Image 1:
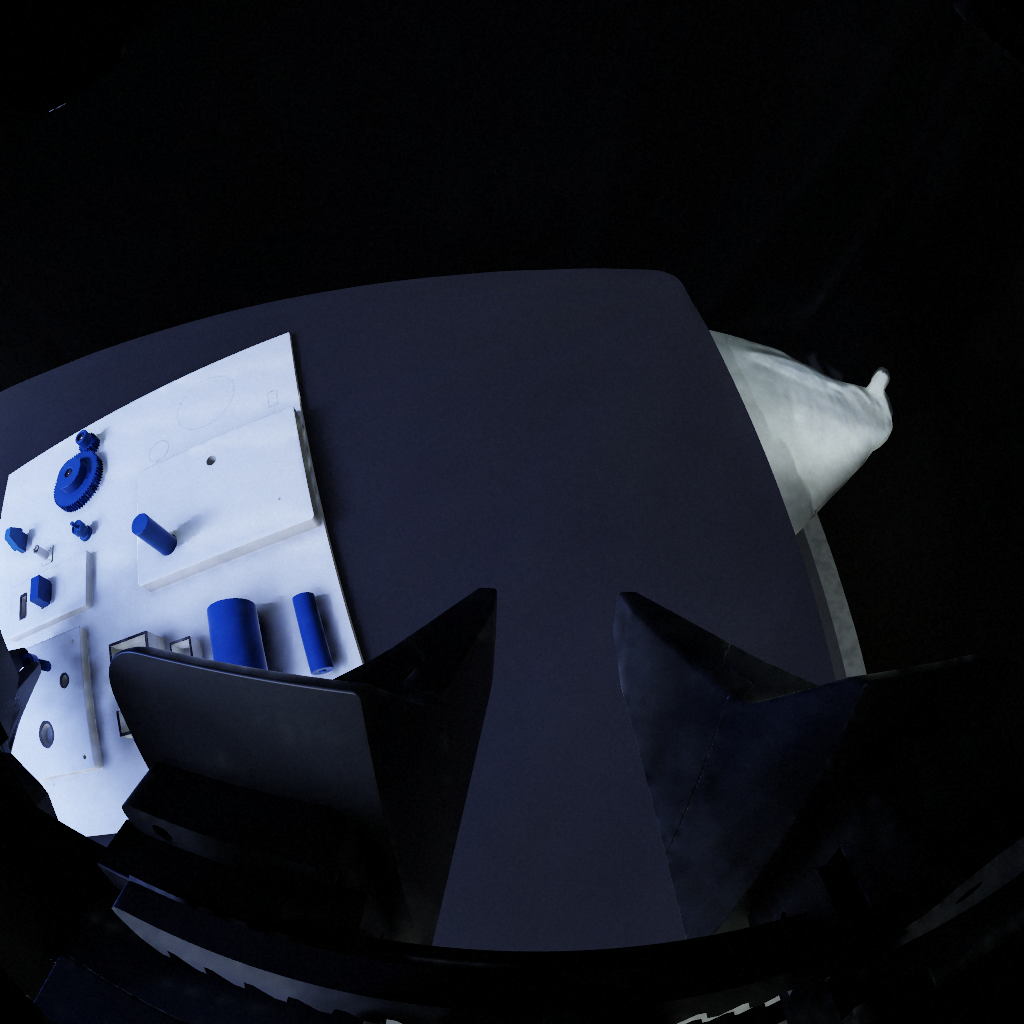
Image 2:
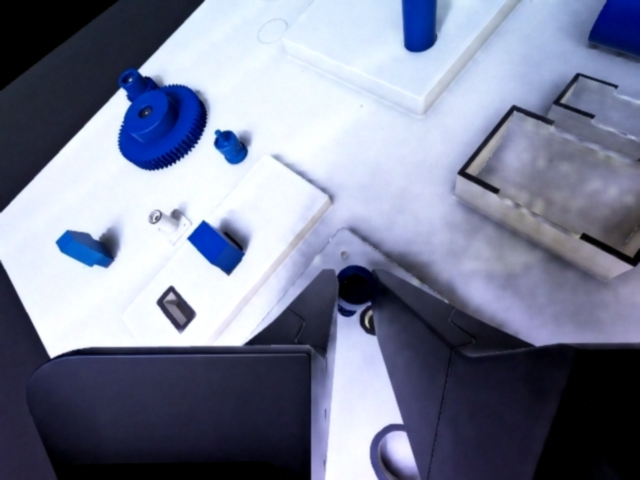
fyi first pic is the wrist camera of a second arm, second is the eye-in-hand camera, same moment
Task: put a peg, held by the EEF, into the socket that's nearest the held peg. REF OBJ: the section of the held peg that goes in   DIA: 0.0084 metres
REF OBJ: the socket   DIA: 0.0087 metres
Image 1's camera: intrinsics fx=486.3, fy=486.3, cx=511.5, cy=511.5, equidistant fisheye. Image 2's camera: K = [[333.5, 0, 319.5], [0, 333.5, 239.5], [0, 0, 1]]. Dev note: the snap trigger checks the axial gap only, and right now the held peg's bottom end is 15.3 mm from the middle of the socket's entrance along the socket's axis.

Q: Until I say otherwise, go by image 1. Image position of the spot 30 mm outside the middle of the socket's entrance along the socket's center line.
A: (36, 671)
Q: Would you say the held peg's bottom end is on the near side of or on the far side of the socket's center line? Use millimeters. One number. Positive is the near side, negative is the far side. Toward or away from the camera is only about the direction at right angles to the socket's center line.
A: -6.3
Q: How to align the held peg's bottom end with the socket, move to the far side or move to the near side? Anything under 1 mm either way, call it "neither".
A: near side
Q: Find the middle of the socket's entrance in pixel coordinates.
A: (64, 680)
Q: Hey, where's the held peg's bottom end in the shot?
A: (47, 666)
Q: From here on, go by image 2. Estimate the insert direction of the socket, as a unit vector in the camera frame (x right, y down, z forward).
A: [0.28, 0.34, 0.90]
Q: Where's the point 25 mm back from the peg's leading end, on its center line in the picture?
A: (353, 288)
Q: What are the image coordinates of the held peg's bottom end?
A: (346, 306)
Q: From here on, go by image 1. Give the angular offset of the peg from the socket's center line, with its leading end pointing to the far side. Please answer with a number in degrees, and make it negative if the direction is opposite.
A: 17
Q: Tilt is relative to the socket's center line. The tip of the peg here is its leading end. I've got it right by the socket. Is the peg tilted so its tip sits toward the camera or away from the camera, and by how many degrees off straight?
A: Tip away from the camera, 17°
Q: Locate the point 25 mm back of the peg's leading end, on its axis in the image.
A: (29, 662)
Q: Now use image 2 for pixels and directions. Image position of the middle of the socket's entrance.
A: (375, 319)
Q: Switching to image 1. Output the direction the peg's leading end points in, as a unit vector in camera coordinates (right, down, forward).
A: [-0.30, 0.37, 0.88]
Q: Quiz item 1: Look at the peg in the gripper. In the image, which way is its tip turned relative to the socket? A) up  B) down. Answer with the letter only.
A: A
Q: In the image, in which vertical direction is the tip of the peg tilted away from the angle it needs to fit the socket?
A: Up
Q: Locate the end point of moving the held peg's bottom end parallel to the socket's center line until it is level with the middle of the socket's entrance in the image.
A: (61, 670)
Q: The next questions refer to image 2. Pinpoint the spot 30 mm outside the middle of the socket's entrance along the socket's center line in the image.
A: (362, 308)
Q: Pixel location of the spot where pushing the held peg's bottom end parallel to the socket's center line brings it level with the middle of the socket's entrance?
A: (354, 312)
